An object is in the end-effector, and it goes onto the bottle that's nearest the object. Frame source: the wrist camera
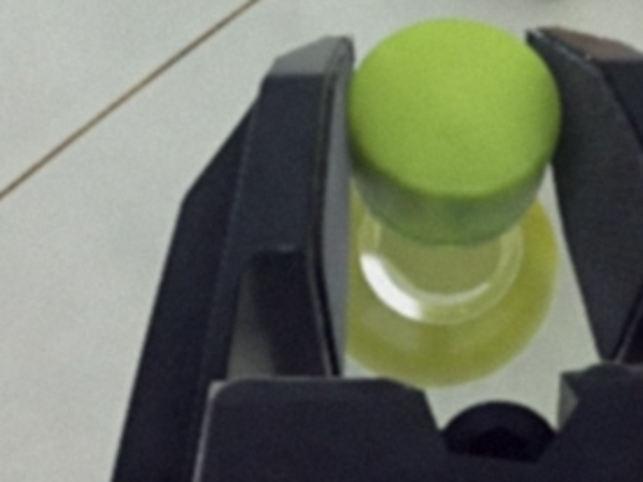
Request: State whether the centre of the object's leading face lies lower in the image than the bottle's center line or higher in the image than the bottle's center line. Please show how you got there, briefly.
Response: Leading end at (447, 163), bottle at (446, 224)
Gap along the axis ≈ 12.7 mm
Pushed straight on, it lands at (443, 185)
Its miss has a component of 39.1 px toward the top of the picture
Scale that way ≈ 5.67 px/mm
Offset = 39.1 / 5.67 = 6.9 mm
So: Higher

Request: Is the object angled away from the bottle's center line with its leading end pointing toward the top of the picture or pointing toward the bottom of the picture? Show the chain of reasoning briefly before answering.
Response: Leading end at (447, 163)
10 mm back along its center line: (451, 129)
If it were straight, that would be at (451, 141)
The difference has a component of 12.3 px toward the top of the picture
At about 6.69 px/mm, that's 12.3 / 6.69 = 1.8 mm
Its tail end leans asin(1.8 / 10) = 10° that way, so its leading end points toward the bottom of the picture
So: Down

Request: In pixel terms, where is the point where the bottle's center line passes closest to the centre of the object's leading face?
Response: (451, 206)
